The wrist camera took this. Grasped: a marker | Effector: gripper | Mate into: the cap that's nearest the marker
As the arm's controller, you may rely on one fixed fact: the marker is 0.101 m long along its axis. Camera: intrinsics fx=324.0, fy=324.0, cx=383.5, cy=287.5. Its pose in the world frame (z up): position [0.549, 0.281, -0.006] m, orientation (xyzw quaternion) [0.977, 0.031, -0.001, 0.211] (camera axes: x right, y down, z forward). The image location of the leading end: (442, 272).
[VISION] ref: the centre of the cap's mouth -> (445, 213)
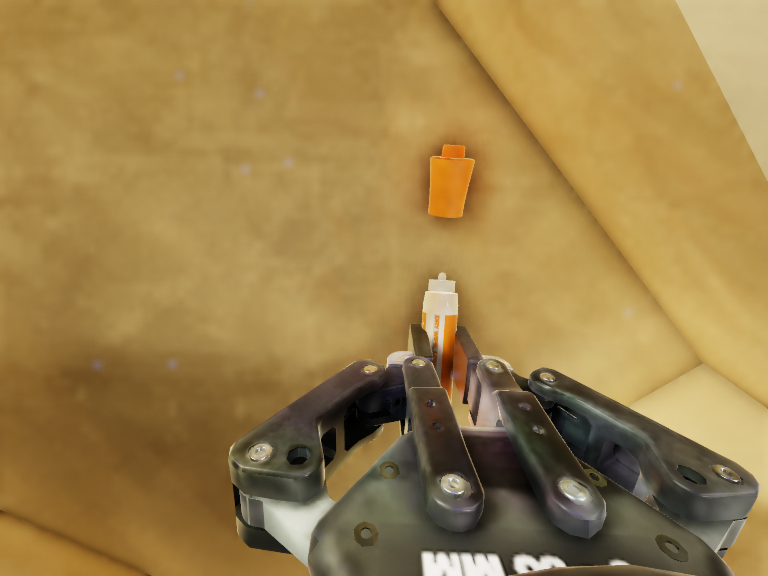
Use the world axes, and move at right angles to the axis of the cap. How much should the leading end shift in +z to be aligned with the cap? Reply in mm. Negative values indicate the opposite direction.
-0.4
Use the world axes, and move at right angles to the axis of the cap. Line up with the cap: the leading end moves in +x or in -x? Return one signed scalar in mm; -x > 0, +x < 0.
2.7
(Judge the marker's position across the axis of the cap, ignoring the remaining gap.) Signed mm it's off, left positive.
-2.7 mm
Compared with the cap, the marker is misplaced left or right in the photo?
Right
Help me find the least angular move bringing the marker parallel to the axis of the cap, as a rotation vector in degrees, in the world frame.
[21, 0, 0]
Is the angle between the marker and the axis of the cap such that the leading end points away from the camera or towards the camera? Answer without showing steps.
away
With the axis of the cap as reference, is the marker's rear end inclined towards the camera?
yes
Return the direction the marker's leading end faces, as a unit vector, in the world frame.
[0.00, 0.93, -0.36]
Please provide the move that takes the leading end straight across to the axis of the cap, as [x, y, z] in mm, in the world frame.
[-2.7, 0.0, -0.4]
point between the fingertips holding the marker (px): (435, 341)
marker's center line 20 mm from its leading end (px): (439, 312)
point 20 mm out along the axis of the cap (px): (439, 255)
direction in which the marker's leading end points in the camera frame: [0.06, -1.00, -0.06]
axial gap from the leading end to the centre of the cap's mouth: 28.5 mm
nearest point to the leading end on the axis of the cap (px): (437, 271)
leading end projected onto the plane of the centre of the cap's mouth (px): (451, 214)
